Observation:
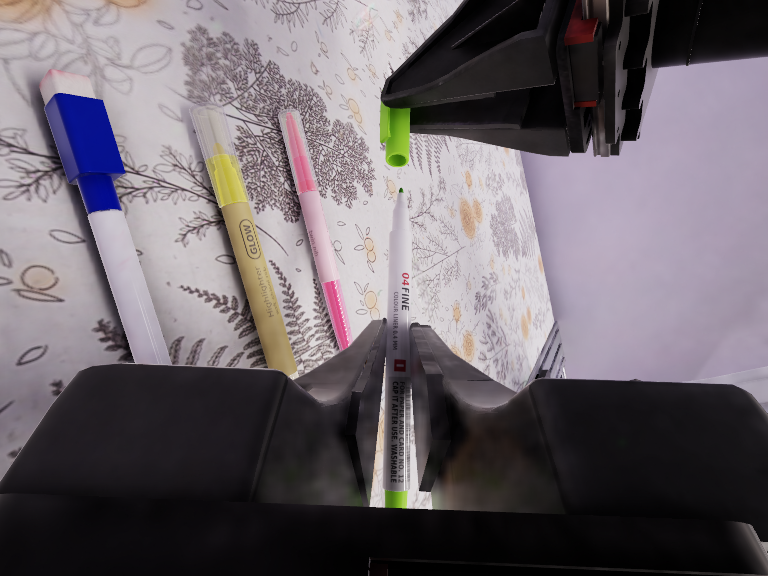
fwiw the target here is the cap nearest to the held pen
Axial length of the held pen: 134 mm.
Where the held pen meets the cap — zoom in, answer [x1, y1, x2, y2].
[340, 140, 480, 280]
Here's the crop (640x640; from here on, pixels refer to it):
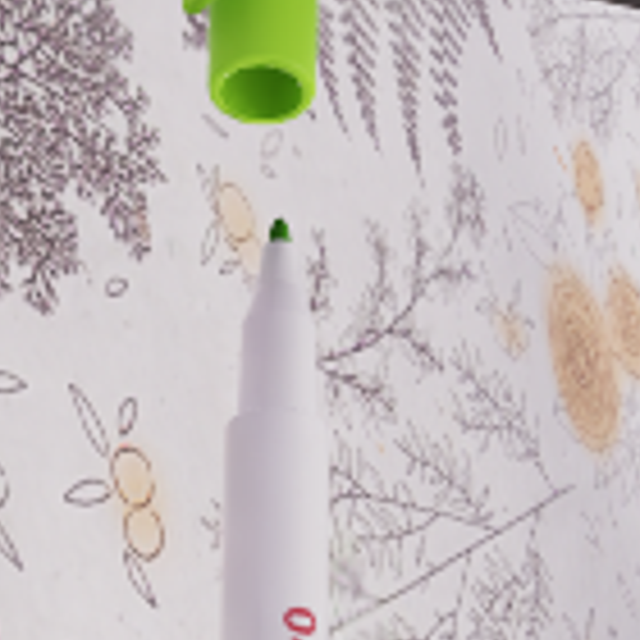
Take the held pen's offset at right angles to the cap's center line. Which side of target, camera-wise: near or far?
Far.
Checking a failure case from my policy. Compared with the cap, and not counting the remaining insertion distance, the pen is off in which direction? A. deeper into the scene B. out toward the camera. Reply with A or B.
A
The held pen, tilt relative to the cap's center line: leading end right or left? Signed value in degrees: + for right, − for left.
0
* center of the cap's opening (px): (261, 92)
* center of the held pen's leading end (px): (280, 217)
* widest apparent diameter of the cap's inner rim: 82 px
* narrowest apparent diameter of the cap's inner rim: 51 px
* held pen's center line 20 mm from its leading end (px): (277, 396)
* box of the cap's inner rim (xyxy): [220, 66, 302, 117]
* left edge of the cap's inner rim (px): (220, 92)
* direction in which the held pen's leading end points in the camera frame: [0.03, -0.96, 0.28]
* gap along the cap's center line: 12 mm
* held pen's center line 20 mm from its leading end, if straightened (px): (276, 395)
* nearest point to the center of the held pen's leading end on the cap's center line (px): (259, 197)
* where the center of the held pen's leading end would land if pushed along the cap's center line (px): (282, 114)
